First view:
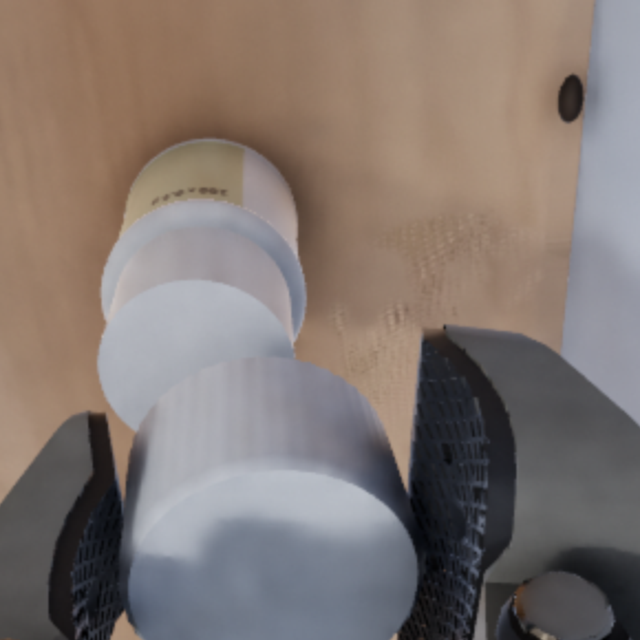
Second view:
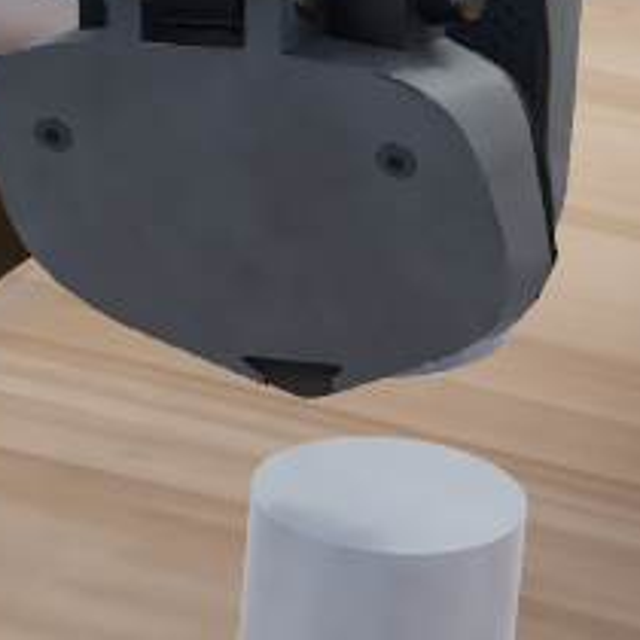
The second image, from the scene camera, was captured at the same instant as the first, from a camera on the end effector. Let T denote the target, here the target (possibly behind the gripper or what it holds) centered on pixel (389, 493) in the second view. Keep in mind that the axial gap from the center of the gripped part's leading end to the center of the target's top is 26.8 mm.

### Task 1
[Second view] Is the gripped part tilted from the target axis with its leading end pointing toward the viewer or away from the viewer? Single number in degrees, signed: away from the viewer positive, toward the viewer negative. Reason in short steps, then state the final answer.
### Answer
If it were straight, the gripped part would be seen about 68° from end-on
It's seen about 64° from end-on
Its tail end leans 68 - 64 = 4° toward the viewer, so its leading end points away from the viewer
Answer: 4

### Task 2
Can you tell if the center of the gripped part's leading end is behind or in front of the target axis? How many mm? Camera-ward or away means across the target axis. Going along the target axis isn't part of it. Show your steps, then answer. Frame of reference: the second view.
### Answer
The second view: leading end at (358, 303), target at (389, 493)
The first view: leading end at (260, 472), target at (197, 370)
Let g be the gap along the axis, d the offset away from the second view's camera, and s the offset to the right in the second view
s ≈ -5.5 mm
In the second view it looks 20.8 mm out along the axis: 0.91 g + 0.41 d = 20.8
In the first view it looks 10.1 mm across the axis (right is positive): -0.84 d - 0.54 s = 10.1
Solving: g = 26.7 mm, d = -8.5 mm
Answer: In front, 8.5 mm
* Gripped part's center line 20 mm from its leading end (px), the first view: (271, 567)
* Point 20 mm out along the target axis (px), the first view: (190, 438)
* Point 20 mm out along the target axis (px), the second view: (403, 334)
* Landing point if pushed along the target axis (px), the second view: (339, 520)
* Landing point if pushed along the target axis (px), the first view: (259, 376)

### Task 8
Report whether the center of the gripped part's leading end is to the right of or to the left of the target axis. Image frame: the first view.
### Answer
Right

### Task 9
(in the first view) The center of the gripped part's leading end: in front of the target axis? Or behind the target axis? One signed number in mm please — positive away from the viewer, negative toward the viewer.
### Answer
0.6
